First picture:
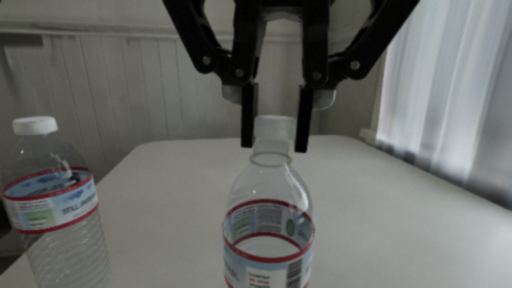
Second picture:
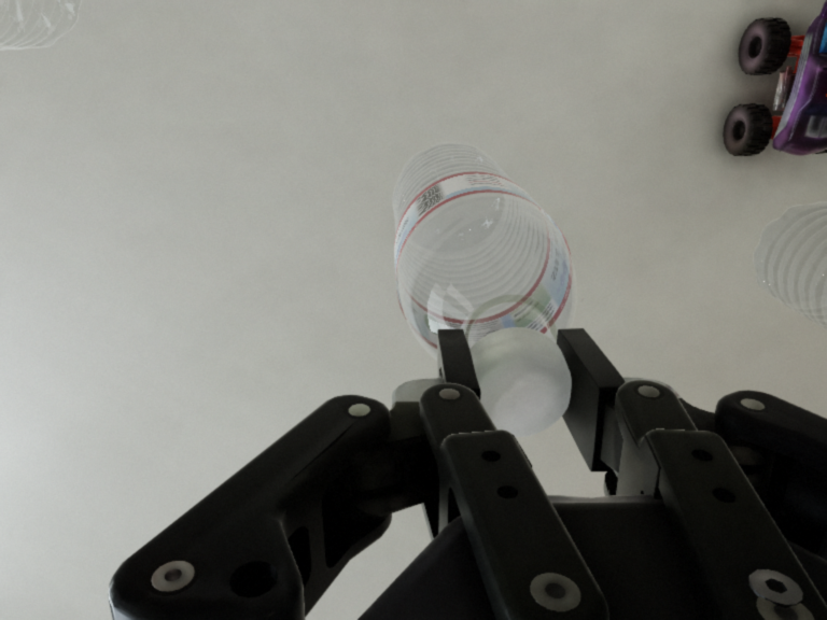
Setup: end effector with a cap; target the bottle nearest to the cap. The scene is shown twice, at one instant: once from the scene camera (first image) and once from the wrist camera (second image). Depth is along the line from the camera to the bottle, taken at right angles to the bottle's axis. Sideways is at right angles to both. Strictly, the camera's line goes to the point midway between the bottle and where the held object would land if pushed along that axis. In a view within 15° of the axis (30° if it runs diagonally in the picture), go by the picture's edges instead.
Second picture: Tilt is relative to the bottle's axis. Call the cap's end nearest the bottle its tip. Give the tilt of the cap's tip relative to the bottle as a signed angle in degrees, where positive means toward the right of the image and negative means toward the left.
+3°
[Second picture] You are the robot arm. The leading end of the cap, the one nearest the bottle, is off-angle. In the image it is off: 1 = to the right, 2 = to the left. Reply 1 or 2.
1
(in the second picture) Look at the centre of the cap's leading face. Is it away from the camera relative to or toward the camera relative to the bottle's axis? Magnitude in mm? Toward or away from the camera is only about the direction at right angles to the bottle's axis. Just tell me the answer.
away, 2 mm
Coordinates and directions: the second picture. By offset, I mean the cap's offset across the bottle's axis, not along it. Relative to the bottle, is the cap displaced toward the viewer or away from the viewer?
Away from the viewer
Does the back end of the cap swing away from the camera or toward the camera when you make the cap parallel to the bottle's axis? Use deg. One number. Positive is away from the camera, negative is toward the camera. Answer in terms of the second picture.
-4
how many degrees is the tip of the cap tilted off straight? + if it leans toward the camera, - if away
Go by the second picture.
+4°
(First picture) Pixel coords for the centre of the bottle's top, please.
[271, 143]
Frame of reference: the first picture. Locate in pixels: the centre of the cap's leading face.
[274, 135]
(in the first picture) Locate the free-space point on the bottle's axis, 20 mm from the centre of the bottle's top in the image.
[272, 112]
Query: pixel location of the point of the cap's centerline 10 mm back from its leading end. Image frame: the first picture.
[275, 120]
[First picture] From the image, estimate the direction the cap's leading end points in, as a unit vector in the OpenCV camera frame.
[-0.04, 0.97, 0.22]
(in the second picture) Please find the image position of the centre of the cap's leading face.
[512, 372]
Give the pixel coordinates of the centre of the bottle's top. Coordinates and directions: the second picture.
[516, 355]
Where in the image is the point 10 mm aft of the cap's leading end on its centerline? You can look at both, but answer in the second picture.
[518, 393]
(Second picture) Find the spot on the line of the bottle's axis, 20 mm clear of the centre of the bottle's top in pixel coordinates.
[533, 392]
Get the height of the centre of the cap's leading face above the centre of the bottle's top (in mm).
4 mm
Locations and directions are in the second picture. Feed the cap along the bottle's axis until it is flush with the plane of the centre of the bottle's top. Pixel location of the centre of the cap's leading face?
[508, 364]
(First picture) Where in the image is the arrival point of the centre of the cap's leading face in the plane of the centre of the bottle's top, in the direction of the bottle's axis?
[274, 142]
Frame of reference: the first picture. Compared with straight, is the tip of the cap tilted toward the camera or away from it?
The tip is tilted 4° toward the camera.
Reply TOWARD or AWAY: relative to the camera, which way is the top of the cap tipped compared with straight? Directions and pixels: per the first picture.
AWAY
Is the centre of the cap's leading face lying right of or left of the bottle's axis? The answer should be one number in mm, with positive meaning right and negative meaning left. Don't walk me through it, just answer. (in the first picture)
+2
